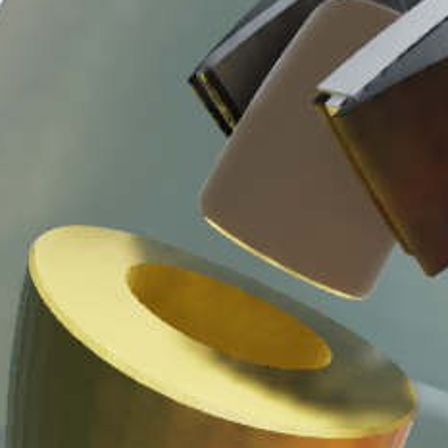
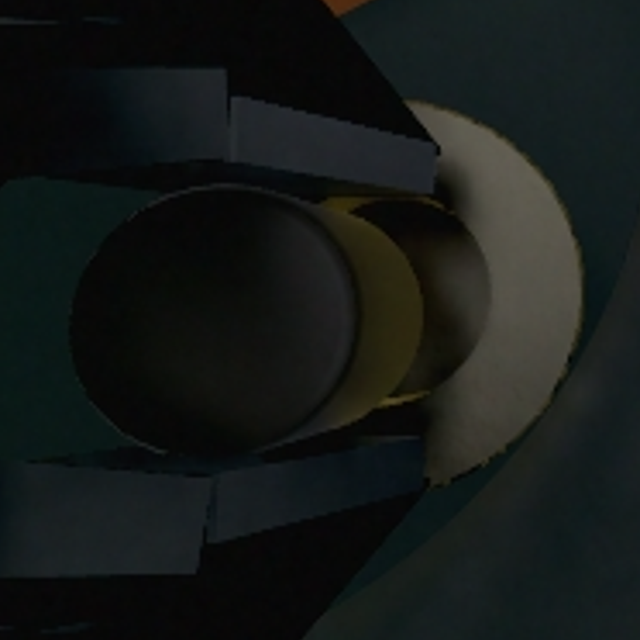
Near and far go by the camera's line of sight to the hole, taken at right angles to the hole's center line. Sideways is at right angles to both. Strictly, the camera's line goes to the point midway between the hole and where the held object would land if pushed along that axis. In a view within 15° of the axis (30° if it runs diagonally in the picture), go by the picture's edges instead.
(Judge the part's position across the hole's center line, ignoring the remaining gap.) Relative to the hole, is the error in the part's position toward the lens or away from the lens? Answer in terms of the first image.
Away from the lens
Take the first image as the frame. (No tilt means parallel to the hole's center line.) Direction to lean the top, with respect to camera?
Toward the camera.
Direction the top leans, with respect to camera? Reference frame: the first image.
Away from the camera.
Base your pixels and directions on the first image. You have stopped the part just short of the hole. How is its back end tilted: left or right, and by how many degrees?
Right, 4°
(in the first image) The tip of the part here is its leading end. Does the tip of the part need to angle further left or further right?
Further right
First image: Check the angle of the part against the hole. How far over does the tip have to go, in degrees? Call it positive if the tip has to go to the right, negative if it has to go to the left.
+4°
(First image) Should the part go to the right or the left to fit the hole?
It should go to the left.
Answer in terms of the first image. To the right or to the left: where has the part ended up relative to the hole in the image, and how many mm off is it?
To the right, 3.8 mm
